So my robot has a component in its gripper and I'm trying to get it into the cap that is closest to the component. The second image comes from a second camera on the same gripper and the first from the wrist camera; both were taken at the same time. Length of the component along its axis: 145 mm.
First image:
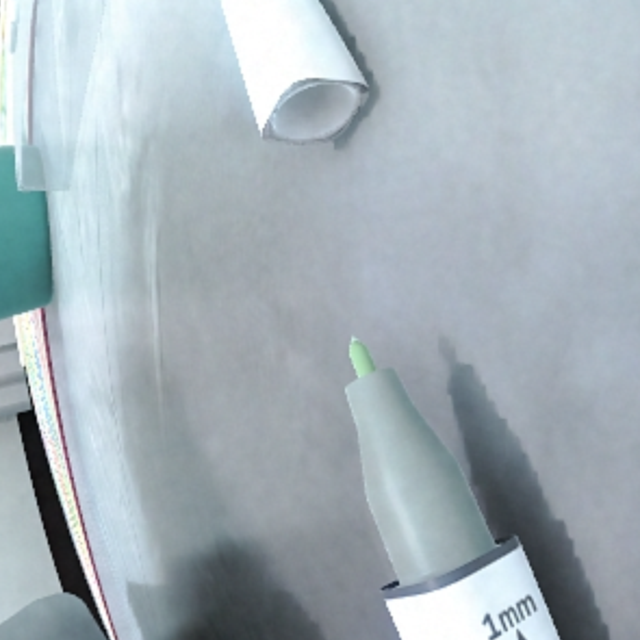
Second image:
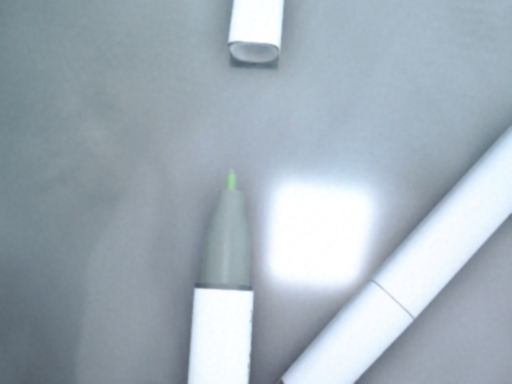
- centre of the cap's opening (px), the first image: (315, 113)
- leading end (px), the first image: (352, 335)
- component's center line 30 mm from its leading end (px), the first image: (448, 566)
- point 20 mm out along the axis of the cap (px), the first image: (361, 223)
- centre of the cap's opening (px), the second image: (253, 53)
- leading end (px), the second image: (232, 168)
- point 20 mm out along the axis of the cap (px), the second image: (246, 122)
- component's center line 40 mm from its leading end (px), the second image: (222, 327)
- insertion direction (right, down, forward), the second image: [0.10, -0.98, 0.17]
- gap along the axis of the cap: 34.7 mm
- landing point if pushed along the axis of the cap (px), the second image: (245, 42)
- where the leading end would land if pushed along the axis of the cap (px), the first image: (271, 121)
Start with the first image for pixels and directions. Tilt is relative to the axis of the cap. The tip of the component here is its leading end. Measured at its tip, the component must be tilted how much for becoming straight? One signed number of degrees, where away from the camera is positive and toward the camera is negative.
-1.8°
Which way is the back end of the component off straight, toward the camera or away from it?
Toward the camera, by 1.8°.
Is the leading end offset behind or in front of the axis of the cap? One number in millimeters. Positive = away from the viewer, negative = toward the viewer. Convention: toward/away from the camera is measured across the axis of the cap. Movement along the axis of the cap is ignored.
-2.3
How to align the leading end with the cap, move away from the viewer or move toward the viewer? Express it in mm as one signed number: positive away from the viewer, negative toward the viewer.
2.3
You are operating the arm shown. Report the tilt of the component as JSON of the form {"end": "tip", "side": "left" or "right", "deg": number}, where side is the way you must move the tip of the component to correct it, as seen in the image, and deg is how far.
{"end": "tip", "side": "right", "deg": 1.7}
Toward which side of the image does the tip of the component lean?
Left
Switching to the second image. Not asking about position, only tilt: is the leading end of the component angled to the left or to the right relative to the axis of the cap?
left
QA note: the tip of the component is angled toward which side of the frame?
Left
